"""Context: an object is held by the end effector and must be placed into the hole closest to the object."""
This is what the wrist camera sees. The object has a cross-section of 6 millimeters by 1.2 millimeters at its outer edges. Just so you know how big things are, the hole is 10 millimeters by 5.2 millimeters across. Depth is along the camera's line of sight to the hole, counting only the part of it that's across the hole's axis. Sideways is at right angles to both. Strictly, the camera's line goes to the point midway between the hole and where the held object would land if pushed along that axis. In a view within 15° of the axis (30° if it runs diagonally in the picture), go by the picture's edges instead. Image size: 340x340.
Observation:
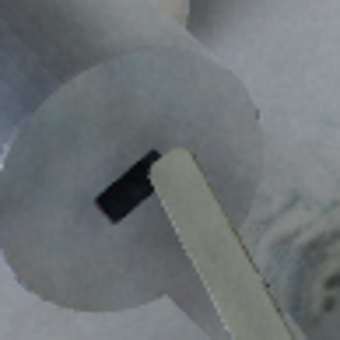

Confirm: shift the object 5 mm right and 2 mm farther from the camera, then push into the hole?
Not yet. That move goes the wrong way. Tilt the object's tail end 11° right and 12° closer to the camera, pivoting on its leading end. Roll it 3° clockwise, as seen from its tail end. Move the object 5 mm left and 2 mm farther from the camera. Then slide it straight in.

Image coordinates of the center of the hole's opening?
[133, 187]

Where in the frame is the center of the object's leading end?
[166, 156]

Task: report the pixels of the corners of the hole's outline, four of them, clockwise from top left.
[91, 201], [154, 147], [175, 173], [113, 226]

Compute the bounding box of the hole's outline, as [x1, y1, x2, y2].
[91, 147, 175, 226]

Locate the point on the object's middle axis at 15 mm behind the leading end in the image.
[214, 247]

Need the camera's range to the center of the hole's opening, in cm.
19.0 cm

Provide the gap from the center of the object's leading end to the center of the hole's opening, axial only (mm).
3

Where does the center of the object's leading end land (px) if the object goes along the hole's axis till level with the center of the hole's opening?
[156, 146]

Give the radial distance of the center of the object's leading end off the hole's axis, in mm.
6
